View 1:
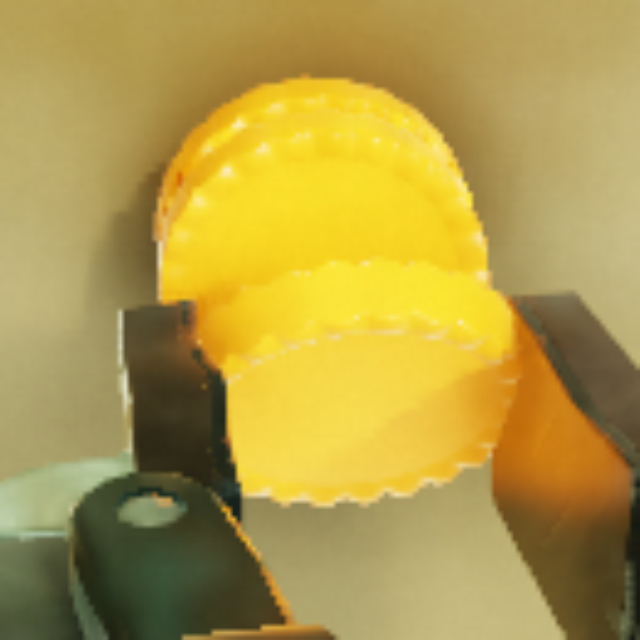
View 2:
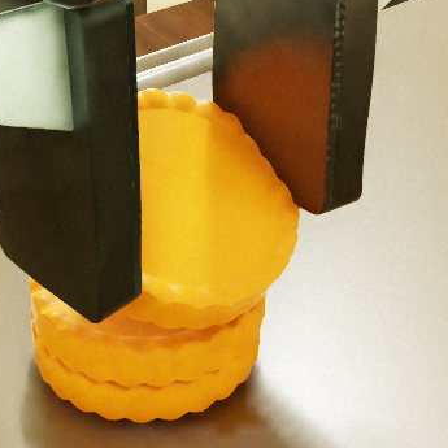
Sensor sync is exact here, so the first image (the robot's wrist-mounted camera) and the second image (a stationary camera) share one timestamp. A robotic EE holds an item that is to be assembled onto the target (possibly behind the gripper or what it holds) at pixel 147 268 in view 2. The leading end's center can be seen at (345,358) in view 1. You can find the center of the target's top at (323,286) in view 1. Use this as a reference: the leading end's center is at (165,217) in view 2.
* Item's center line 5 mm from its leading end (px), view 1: (353,404)
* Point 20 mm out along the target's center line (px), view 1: (346,383)
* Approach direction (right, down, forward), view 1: [0.03, -0.40, 0.92]
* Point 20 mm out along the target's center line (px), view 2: (141,142)
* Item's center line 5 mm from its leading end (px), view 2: (178,197)
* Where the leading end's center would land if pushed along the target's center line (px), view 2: (168,275)
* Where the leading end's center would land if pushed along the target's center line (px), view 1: (334,314)

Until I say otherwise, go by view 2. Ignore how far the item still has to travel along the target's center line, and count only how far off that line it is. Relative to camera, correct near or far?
Far

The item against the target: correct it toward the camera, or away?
away

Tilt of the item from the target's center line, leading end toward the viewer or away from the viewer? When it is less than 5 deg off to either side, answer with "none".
Away

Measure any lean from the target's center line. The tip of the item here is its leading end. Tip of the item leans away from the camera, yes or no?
Yes

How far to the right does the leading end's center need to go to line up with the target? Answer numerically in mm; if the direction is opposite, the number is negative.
-2.7

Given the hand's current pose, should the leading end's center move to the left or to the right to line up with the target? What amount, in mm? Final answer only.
2.7 mm left

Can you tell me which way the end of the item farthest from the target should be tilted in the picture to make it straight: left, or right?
Left

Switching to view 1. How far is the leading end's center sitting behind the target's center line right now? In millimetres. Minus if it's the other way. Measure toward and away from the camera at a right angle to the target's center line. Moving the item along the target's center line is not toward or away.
3.2

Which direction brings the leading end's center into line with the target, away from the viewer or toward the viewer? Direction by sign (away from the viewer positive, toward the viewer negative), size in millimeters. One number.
-3.2
